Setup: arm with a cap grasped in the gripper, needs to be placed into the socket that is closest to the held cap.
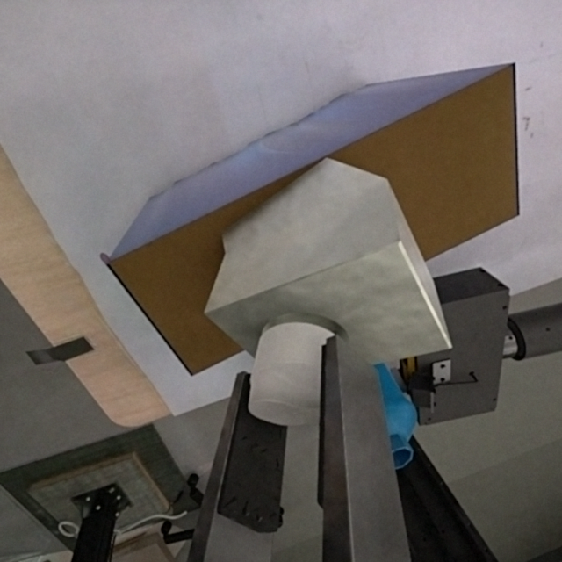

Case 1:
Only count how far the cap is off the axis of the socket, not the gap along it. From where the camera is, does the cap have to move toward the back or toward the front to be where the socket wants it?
back
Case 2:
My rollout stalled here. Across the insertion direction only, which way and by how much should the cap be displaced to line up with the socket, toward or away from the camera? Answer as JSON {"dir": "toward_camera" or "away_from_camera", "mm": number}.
{"dir": "away_from_camera", "mm": 5.1}
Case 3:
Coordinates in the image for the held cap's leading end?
[300, 349]
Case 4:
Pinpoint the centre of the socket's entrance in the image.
[305, 341]
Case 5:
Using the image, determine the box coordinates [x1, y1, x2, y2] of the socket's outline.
[262, 312, 349, 364]
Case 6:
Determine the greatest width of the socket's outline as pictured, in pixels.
88
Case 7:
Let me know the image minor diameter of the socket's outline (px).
52
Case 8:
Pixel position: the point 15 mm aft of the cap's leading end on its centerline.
[297, 386]
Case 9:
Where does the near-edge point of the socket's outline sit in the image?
[307, 312]
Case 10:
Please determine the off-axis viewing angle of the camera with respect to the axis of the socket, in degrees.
54.6
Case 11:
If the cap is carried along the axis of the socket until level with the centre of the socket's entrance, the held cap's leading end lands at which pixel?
[302, 333]
